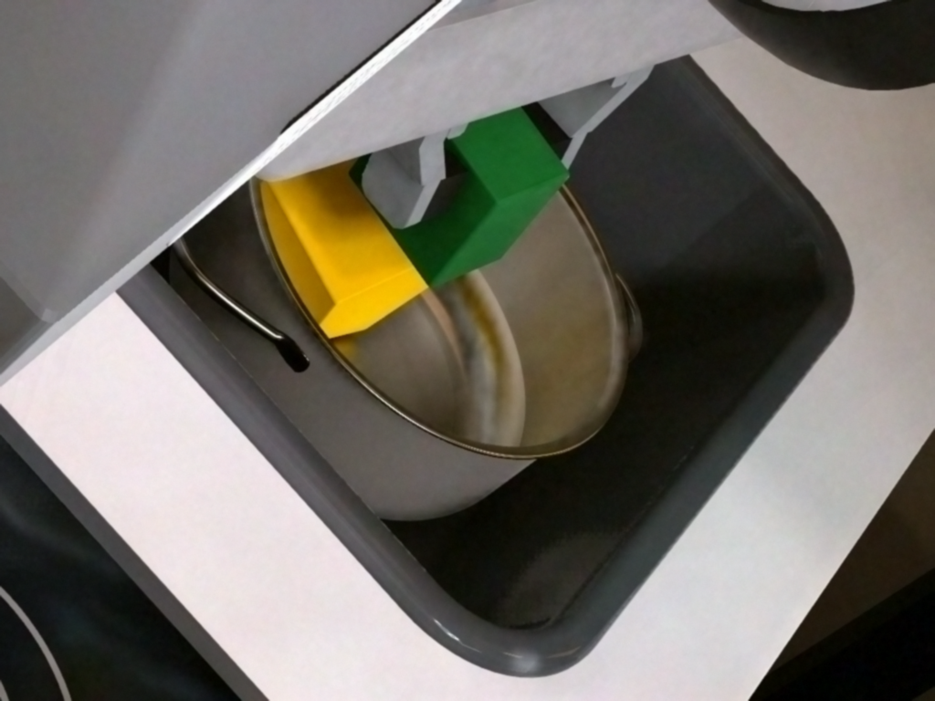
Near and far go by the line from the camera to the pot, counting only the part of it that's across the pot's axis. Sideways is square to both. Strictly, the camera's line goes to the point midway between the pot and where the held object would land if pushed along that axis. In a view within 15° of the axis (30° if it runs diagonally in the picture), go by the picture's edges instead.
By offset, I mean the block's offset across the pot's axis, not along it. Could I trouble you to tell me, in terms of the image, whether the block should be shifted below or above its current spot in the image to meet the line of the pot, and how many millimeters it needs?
Below, 10 mm
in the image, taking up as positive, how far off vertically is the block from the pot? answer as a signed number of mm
+10 mm
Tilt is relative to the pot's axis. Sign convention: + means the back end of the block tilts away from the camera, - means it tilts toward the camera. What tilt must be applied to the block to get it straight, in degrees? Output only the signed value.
+8.2
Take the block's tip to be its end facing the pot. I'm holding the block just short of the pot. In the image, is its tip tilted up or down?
Down
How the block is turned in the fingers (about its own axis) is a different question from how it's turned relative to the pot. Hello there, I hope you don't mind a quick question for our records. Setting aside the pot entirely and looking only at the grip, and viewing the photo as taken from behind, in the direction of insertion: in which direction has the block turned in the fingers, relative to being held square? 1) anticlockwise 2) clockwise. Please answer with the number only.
1
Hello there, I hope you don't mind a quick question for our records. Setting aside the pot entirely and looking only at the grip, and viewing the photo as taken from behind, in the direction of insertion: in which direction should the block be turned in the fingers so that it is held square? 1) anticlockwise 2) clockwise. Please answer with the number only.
2
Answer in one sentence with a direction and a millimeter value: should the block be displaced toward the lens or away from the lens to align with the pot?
It should be displaced 14 mm away from the lens.
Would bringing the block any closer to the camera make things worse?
Yes
